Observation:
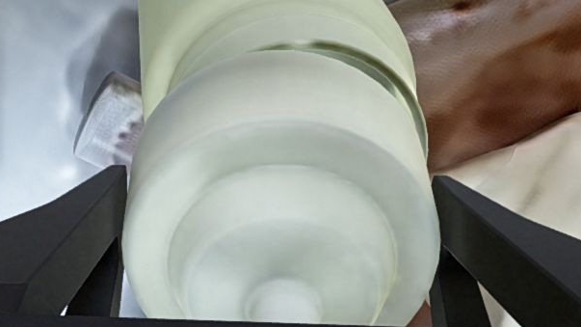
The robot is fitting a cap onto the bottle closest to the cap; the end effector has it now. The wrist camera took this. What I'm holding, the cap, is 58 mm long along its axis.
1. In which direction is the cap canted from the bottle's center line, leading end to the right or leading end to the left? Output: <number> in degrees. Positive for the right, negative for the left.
6.5
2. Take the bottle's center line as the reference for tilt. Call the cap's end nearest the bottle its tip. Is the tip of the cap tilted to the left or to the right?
The tip is tilted to the right.
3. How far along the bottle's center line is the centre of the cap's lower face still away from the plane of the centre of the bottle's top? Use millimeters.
5.2 mm
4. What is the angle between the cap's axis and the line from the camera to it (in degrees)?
32.0
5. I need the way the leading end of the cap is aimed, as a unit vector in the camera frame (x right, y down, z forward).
[0.01, -0.51, 0.86]
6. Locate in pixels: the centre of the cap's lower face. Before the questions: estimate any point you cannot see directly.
(277, 182)
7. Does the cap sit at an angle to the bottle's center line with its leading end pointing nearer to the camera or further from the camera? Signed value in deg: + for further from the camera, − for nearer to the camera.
-1.3
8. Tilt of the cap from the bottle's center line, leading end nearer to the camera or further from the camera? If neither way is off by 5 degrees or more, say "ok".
ok
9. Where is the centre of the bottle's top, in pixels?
(299, 162)
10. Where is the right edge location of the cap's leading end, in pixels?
(422, 150)
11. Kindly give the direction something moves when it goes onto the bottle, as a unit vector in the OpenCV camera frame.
[-0.09, -0.46, 0.88]
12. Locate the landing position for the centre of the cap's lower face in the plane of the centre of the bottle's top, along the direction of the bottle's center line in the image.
(274, 169)
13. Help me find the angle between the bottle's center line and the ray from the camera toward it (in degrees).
29.2
